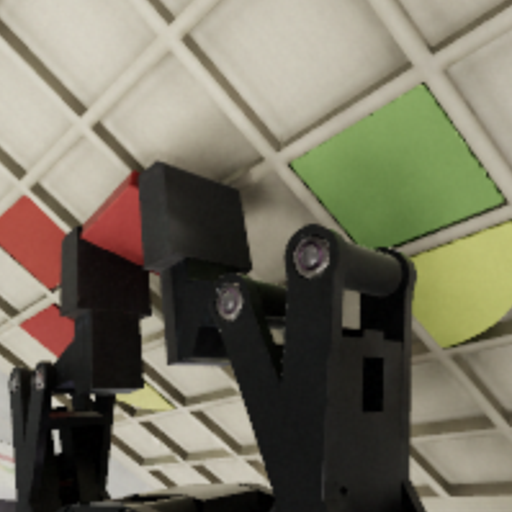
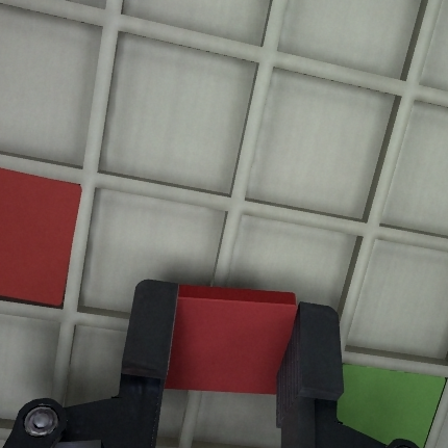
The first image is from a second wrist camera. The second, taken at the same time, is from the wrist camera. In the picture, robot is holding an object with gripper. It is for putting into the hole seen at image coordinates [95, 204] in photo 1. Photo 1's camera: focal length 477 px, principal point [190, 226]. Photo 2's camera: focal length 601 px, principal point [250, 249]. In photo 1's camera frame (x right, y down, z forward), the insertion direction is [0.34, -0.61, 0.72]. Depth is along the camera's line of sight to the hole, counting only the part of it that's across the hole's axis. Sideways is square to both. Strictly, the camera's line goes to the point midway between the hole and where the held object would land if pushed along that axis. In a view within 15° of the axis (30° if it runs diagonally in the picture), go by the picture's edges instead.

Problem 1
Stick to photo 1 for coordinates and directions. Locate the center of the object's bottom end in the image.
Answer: [158, 226]
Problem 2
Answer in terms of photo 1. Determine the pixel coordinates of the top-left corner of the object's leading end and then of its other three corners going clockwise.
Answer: [133, 169], [243, 222], [176, 268], [78, 229]
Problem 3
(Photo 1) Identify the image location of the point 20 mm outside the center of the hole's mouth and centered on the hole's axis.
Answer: [49, 259]
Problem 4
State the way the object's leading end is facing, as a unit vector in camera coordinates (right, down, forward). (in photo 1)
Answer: [0.09, -0.82, 0.56]
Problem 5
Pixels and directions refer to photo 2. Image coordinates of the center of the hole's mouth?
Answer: [151, 262]
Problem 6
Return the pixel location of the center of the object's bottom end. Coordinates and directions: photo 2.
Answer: [223, 335]
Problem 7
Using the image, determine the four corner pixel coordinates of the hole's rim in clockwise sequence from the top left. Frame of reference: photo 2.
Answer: [94, 186], [229, 210], [203, 330], [75, 312]
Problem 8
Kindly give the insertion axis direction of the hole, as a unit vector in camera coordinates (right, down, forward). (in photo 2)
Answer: [-0.13, -0.29, 0.95]
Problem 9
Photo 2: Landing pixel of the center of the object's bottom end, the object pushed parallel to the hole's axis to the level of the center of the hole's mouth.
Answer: [221, 321]
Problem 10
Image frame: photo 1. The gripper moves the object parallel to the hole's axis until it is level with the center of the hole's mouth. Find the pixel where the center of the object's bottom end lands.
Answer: [170, 207]
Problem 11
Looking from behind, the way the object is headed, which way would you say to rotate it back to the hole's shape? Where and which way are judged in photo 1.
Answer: Clockwise.
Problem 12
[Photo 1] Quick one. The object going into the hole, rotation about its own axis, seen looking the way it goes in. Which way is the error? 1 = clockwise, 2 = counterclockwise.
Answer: 2
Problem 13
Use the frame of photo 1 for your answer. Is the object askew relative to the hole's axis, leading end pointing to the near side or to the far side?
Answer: near side
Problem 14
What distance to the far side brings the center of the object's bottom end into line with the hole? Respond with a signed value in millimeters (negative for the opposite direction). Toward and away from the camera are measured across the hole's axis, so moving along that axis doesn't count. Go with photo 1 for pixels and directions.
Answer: 13.9
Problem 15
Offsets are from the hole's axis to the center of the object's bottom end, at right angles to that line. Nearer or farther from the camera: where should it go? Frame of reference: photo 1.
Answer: farther
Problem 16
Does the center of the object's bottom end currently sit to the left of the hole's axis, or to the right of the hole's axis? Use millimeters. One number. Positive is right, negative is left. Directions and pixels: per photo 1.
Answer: 14.1
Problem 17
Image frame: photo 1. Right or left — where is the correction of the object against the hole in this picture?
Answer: Left
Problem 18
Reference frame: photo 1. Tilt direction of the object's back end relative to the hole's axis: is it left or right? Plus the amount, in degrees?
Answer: 20 degrees right
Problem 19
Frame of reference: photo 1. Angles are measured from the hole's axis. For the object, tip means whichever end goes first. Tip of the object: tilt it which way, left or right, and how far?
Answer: 20° to the right
